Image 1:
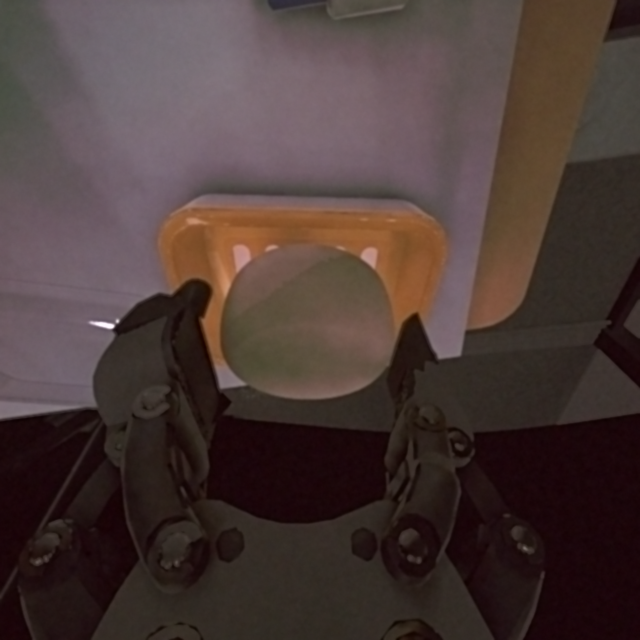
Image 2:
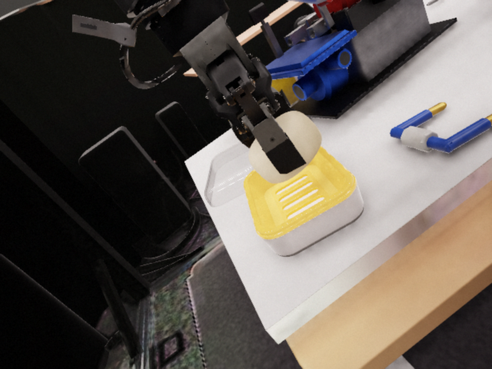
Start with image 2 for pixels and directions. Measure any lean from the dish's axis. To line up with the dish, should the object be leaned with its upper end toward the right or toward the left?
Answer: Its upper end should be leaned toward the right.
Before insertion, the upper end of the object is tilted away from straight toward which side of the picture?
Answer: Left
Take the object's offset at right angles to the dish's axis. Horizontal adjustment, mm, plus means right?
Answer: -14.8 mm
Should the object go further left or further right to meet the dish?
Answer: left
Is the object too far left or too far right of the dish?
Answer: right
